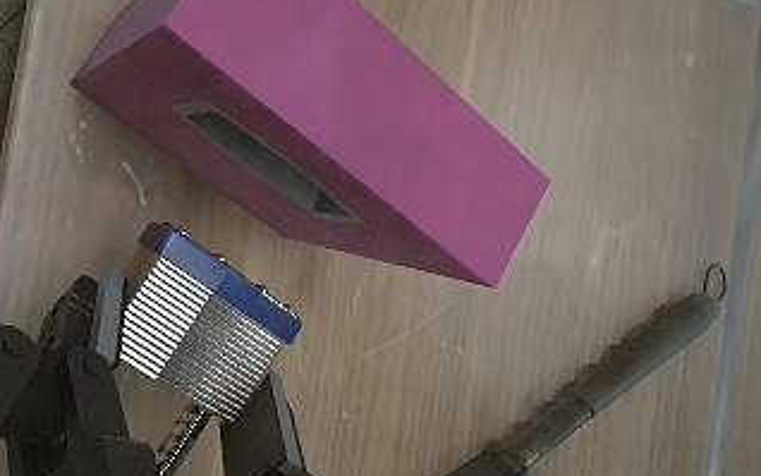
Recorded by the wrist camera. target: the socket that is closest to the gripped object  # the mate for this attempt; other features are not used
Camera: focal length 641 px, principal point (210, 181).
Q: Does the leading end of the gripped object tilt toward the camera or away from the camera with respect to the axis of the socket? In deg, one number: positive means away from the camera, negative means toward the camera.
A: -0.7
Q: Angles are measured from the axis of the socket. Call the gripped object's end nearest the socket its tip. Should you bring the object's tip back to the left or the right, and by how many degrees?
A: The left, 2.1°
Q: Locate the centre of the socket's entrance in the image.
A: (268, 166)
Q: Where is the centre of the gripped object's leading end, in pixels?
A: (231, 264)
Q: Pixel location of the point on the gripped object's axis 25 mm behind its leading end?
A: (184, 336)
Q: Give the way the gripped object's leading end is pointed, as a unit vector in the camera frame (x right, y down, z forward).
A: [0.55, -0.82, 0.16]
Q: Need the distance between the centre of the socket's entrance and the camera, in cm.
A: 19.8 cm
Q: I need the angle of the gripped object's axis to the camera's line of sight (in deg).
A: 85.6
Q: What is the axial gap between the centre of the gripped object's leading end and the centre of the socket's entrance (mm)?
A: 31.7
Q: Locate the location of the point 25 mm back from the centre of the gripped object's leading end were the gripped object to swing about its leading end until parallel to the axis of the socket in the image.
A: (187, 338)
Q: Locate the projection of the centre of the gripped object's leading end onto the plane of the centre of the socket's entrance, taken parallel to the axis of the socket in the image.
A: (285, 176)
